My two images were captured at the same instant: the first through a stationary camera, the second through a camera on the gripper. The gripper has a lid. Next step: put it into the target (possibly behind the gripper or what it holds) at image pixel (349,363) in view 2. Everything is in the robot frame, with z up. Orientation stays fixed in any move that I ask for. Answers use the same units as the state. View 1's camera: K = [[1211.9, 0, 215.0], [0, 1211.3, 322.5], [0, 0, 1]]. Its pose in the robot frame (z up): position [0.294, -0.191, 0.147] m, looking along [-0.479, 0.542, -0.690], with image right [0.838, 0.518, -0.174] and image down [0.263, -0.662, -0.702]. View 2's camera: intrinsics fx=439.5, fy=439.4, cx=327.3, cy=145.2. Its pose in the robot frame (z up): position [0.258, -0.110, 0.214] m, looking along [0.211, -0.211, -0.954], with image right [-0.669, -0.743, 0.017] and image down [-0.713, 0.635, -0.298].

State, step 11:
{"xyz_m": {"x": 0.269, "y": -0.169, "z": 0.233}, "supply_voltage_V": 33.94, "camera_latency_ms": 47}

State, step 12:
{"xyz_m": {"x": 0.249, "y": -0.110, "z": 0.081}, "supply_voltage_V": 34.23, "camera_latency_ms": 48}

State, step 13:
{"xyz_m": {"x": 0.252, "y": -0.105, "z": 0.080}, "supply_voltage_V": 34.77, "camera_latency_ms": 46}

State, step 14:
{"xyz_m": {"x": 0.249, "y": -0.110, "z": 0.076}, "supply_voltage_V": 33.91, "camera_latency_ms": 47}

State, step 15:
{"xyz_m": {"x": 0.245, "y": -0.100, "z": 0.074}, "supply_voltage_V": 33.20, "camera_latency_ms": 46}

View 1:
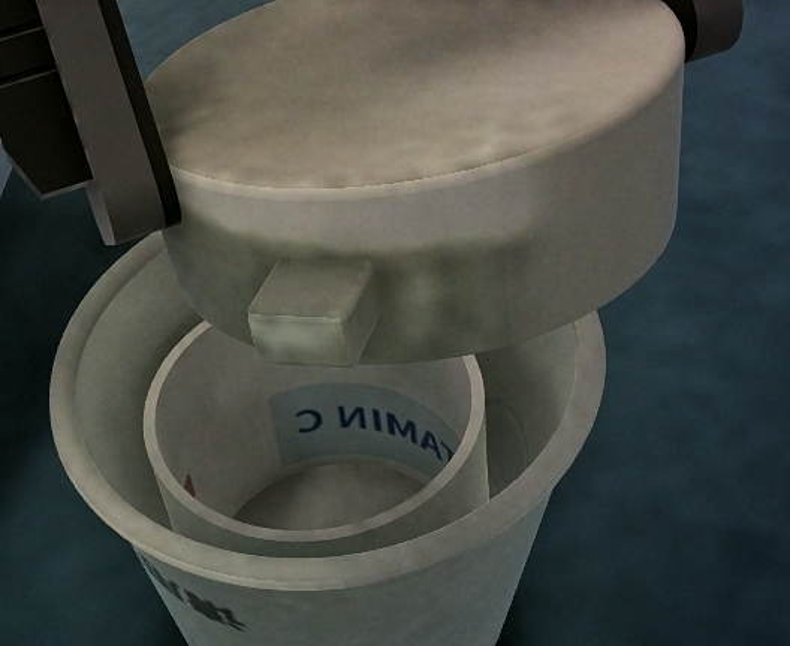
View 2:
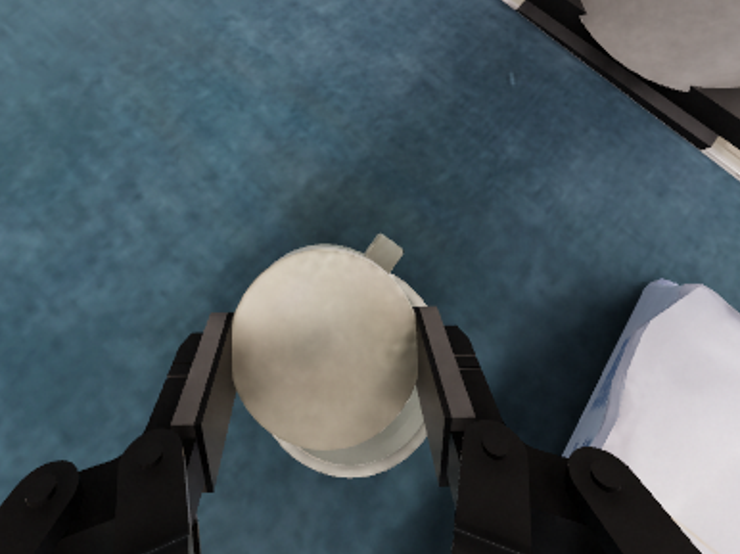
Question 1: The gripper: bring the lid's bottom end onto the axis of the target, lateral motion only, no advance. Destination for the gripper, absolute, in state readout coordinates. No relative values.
{"x": 0.227, "y": -0.097, "z": 0.074}
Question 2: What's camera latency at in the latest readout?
46 ms
